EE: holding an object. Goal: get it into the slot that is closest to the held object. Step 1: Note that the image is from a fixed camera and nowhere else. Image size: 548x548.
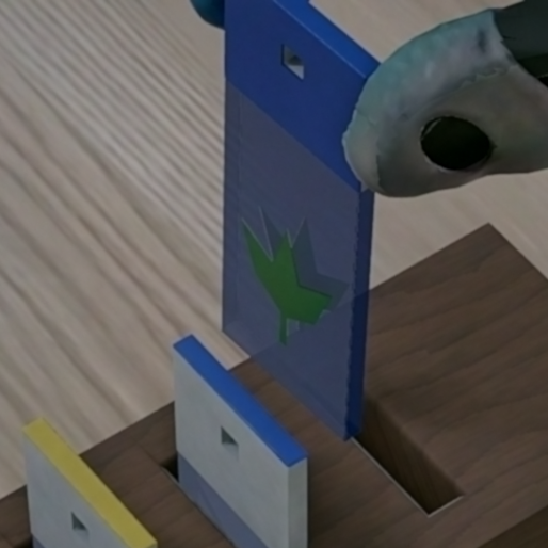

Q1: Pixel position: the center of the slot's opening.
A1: [382, 438]
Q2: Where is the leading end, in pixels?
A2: [290, 380]
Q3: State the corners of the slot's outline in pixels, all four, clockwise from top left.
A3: [301, 384], [338, 363], [465, 492], [427, 515]
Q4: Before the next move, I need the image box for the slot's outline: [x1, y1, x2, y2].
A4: [301, 363, 465, 515]
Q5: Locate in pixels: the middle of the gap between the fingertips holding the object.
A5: [241, 116]
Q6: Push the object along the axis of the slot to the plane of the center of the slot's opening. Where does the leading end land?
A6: [290, 396]
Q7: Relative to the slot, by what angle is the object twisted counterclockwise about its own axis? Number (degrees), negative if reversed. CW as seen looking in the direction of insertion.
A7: 5.6
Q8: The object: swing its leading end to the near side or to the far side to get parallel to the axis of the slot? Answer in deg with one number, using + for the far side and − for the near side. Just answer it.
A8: -3.0
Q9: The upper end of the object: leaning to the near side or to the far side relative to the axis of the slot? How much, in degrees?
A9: 3.0° to the near side
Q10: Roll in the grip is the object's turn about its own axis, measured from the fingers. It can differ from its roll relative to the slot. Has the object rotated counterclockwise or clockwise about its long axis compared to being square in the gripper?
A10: counterclockwise
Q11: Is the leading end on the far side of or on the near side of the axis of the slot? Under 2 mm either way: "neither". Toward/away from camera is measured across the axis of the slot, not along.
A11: far side
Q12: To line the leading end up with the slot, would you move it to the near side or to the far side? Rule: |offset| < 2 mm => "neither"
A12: near side
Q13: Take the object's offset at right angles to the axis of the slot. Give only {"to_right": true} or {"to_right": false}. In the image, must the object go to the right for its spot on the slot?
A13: {"to_right": true}
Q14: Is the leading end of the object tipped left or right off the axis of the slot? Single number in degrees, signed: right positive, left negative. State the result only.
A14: -1.5
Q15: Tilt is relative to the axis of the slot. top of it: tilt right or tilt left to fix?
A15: left
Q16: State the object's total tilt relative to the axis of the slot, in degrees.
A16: 3.4
